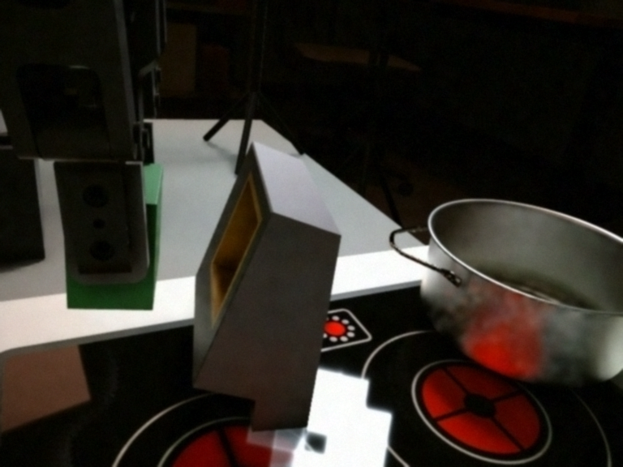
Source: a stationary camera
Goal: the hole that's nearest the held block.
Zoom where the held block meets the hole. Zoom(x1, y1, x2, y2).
zoom(30, 110, 330, 410)
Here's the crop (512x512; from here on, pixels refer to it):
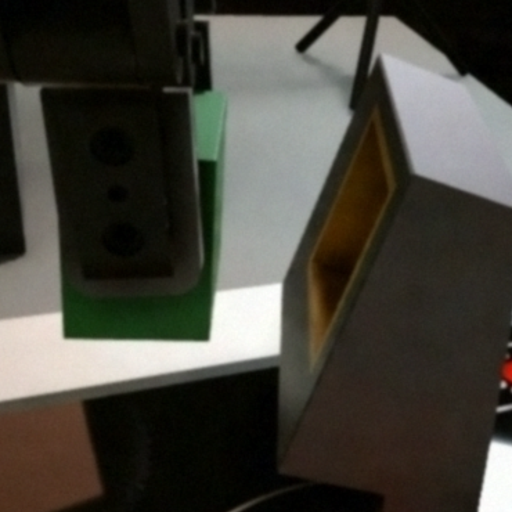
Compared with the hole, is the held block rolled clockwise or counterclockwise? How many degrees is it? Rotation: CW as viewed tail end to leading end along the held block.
counterclockwise, 1°
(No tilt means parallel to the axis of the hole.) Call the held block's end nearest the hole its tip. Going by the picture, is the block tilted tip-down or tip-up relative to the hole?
tip-up
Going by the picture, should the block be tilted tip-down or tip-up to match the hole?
tip-down
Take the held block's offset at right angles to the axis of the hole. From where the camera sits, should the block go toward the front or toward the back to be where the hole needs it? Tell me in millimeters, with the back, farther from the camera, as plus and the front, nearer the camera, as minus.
+8 mm
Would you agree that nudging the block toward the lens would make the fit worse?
Yes
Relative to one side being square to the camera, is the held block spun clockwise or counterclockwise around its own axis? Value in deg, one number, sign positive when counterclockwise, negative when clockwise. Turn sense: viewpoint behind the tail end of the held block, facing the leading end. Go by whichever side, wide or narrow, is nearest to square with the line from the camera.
-26
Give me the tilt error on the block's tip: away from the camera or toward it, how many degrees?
Toward the camera, 6°
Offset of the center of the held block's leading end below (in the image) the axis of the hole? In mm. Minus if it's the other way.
+4
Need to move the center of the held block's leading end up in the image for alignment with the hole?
yes
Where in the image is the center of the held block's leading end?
(219, 211)
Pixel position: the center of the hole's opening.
(345, 230)
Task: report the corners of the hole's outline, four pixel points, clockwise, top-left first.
(373, 117), (389, 192), (314, 357), (311, 261)
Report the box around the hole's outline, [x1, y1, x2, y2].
[311, 117, 389, 357]
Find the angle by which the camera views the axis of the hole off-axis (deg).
78°
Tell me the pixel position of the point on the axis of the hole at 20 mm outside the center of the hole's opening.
(257, 203)
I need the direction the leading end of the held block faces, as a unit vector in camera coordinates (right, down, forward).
[0.97, 0.06, 0.25]
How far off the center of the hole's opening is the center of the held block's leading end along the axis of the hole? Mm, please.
28 mm
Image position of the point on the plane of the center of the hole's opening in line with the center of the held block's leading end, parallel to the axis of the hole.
(347, 250)
